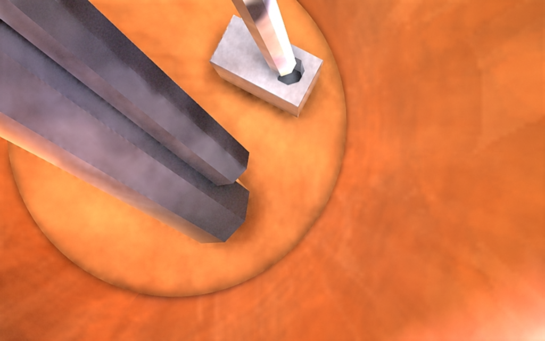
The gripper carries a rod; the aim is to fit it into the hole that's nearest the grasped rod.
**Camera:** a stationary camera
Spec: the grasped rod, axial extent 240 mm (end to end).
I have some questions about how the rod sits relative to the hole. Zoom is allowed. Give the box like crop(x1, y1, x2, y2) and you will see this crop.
crop(240, 10, 340, 110)
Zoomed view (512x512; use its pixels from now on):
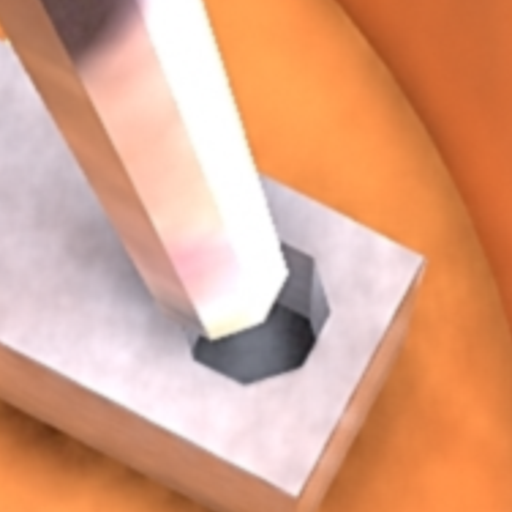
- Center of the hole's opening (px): [253, 309]
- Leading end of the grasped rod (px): [219, 271]
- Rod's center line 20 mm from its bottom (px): [168, 176]
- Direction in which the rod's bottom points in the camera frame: [0.19, 0.01, 0.98]
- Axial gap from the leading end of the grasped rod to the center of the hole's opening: 1.6 mm
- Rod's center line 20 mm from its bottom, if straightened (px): [210, 173]
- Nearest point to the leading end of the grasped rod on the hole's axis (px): [253, 303]
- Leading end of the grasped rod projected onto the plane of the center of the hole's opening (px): [219, 277]
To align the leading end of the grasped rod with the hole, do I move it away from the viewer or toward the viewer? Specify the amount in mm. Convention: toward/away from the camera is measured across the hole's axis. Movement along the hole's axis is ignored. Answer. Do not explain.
2.6 mm toward
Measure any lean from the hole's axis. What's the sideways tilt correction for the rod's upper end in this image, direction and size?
Right, 7.7°
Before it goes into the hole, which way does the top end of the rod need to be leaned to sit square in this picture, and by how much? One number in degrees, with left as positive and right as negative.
-7.7°
